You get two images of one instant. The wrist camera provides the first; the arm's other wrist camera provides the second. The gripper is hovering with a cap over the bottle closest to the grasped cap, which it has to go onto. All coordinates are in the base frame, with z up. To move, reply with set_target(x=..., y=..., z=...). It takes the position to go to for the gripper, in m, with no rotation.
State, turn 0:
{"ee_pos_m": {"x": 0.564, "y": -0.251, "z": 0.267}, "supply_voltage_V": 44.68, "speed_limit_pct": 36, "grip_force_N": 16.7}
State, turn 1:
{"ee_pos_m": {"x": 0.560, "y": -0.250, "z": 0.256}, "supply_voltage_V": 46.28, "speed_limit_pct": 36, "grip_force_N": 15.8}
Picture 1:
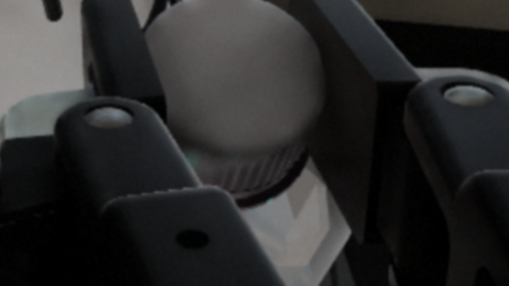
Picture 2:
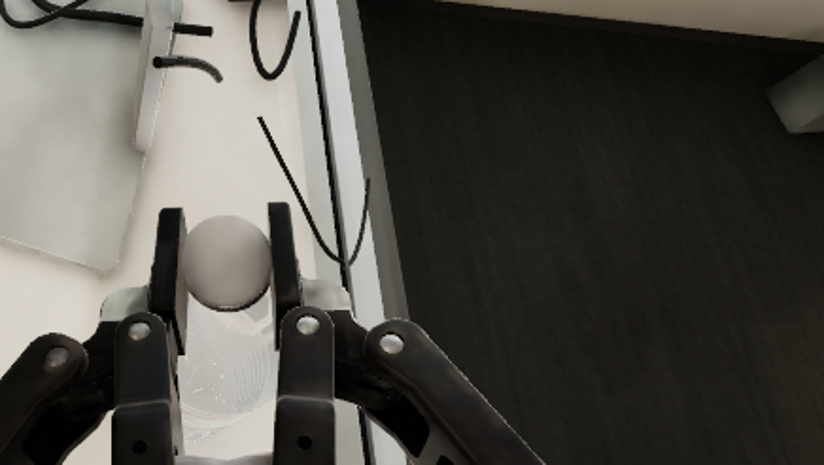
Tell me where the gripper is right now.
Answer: {"x": 0.560, "y": -0.250, "z": 0.256}
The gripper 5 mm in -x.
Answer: set_target(x=0.555, y=-0.250, z=0.256)
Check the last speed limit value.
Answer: 36%
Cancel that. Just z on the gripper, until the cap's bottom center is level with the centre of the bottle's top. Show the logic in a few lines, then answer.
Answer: Now at {"x": 0.560, "y": -0.250, "z": 0.256}
Move by {"x": 0.000, "y": 0.000, "z": -0.007}
x: 0.560 + 0.000 = 0.560
y: -0.250 + 0.000 = -0.250
z: 0.256 - 0.007 = 0.249
Answer: set_target(x=0.560, y=-0.250, z=0.249)
